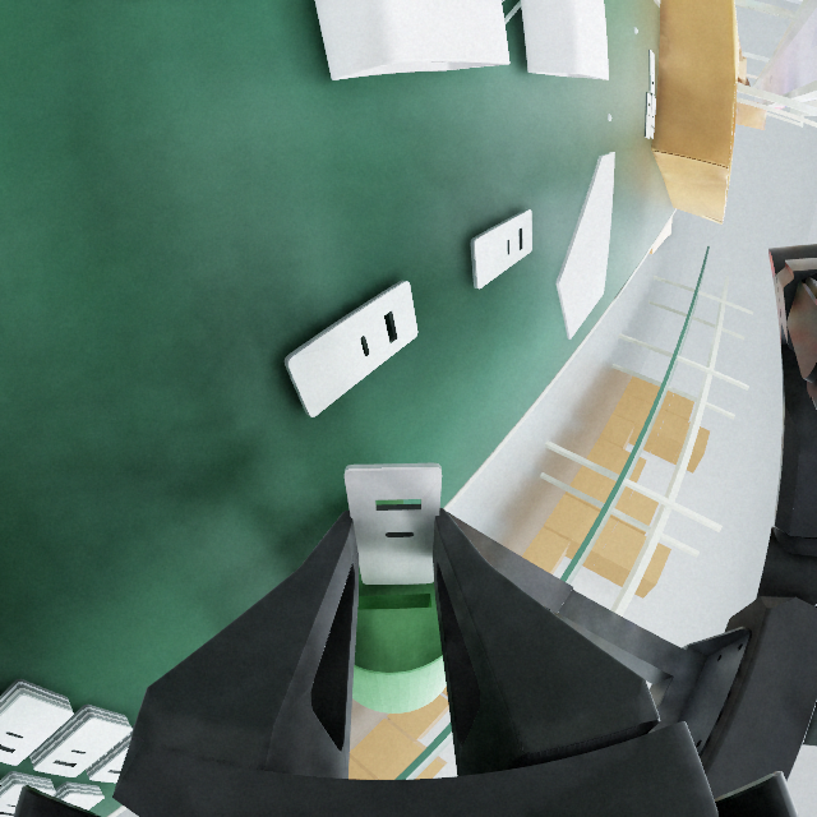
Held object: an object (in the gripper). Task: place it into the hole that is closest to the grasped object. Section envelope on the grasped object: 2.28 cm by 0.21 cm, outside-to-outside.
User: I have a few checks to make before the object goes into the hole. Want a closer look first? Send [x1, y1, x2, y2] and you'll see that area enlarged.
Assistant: [250, 400, 510, 660]
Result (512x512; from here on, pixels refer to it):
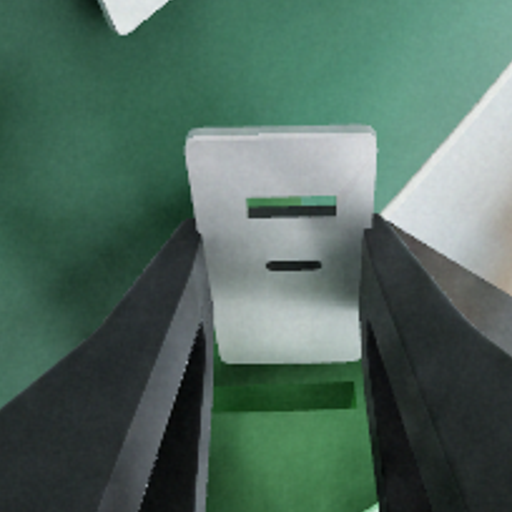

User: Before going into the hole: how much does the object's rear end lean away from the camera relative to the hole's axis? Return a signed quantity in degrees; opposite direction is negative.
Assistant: -0.6

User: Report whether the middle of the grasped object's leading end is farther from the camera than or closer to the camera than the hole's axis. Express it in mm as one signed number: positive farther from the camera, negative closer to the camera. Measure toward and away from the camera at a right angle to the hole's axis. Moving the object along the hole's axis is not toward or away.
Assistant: 6.0

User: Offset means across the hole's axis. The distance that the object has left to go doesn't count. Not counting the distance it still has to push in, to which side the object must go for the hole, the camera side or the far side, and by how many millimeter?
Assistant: To the camera side, 6.0 mm.

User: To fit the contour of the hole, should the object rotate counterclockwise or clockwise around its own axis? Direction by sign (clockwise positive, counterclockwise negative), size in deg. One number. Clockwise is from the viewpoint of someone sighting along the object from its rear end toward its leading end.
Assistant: -1.5

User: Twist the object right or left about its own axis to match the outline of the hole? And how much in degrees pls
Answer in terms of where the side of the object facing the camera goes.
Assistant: right, 1.5 degrees
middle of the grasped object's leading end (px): (291, 358)
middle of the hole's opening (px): (275, 398)
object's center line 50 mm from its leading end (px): (280, 137)
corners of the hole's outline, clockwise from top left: (195, 385), (354, 381), (357, 408), (194, 412)
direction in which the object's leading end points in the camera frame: [0.01, 0.82, 0.57]
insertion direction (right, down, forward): [-0.01, 0.83, 0.56]
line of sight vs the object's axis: 31.0 degrees
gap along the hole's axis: 2.7 mm
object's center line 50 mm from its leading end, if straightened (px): (286, 134)
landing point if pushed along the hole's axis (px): (291, 366)
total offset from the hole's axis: 6.7 mm
